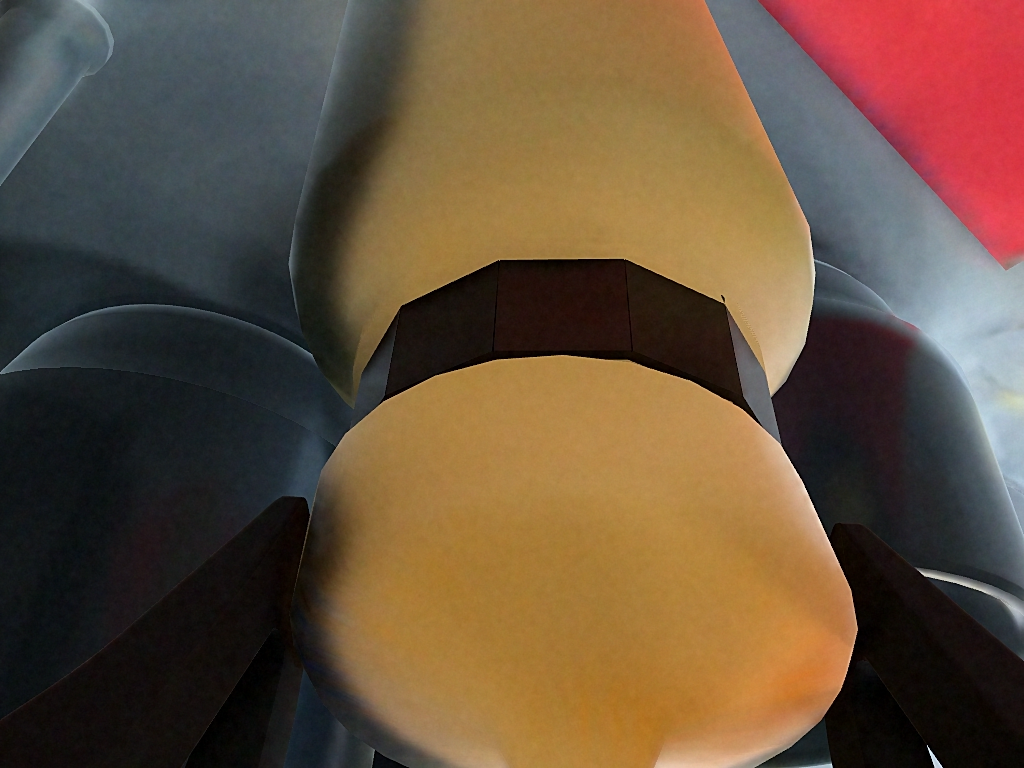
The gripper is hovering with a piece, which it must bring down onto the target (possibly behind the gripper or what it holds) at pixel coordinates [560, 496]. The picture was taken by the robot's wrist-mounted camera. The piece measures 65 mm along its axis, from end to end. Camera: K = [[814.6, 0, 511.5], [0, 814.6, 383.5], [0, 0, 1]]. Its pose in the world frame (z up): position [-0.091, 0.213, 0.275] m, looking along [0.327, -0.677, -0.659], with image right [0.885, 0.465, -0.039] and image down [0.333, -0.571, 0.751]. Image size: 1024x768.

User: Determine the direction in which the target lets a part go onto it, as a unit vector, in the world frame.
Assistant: [0.00, 0.00, -1.00]

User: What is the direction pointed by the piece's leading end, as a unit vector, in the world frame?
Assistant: [0.07, -0.15, -0.99]

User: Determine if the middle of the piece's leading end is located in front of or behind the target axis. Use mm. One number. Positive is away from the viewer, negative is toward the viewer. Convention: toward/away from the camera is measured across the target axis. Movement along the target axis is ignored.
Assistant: +2.3

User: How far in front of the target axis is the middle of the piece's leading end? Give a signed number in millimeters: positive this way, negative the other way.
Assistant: -2.3

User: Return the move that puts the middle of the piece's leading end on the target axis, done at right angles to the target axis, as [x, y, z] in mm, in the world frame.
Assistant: [-1.0, 2.0, 0.0]

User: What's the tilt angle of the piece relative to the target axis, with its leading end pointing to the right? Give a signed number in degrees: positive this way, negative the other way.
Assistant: -1

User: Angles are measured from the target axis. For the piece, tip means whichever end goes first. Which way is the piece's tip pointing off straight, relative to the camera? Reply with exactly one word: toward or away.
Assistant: away

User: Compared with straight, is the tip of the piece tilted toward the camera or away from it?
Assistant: The tip is tilted 9° away from the camera.

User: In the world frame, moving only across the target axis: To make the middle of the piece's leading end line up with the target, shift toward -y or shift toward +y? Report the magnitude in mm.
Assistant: 2.0 mm +y
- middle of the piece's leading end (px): (558, 550)
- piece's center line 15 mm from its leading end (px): (560, 657)
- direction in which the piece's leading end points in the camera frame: [0.03, -0.63, 0.77]
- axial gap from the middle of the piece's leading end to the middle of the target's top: 6.6 mm
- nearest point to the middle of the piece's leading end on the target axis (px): (560, 541)
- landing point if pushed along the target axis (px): (558, 505)
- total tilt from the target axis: 9°
